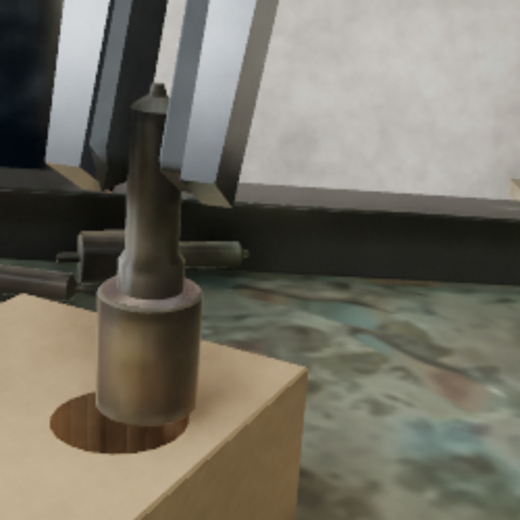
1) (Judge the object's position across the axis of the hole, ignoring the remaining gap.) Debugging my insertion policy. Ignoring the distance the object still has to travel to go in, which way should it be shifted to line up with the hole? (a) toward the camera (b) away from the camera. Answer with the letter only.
a
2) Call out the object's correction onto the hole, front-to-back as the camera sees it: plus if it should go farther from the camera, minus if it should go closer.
-4 mm
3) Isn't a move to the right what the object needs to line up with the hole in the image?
No
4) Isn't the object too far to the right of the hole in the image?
Yes
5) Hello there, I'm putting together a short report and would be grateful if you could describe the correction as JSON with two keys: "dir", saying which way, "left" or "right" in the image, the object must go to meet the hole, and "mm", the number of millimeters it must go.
{"dir": "left", "mm": 3}
